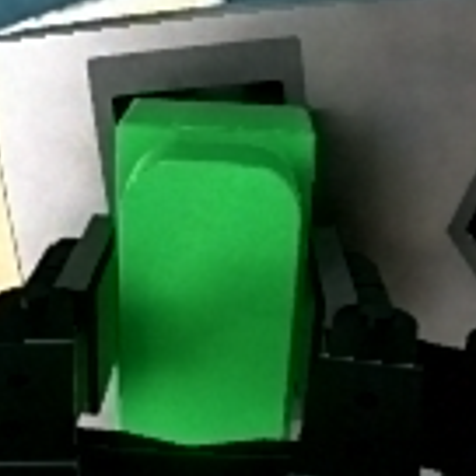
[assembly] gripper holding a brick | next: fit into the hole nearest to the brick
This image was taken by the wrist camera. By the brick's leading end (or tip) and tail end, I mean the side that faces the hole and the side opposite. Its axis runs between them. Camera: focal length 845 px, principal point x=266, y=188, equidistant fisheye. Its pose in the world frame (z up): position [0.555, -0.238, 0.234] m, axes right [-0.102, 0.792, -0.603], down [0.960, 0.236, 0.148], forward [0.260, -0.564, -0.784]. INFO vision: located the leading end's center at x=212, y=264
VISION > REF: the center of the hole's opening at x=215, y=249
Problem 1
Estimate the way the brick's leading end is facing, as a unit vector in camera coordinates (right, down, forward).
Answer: [-0.03, -0.28, 0.96]
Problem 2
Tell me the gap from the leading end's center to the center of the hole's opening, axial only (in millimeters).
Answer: 3 mm
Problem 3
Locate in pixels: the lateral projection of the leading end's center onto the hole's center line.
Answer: x=213, y=255
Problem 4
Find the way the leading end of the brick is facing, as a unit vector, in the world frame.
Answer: [-0.02, -0.63, -0.78]
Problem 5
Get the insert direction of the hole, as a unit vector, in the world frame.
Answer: [-0.02, -0.57, -0.82]
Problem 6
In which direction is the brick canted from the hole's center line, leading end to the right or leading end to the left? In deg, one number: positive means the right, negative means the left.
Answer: -4
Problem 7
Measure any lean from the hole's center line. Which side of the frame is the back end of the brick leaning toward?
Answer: Right
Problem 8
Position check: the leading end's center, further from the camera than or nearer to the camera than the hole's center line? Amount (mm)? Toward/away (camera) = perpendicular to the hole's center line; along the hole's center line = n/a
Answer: further, 2 mm
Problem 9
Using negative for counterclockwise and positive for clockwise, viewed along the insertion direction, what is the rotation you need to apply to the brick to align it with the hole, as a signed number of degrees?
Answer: -9°
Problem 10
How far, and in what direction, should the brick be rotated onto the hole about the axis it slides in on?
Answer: 9 degrees counterclockwise
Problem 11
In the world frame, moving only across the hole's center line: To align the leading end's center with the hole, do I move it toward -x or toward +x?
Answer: -x
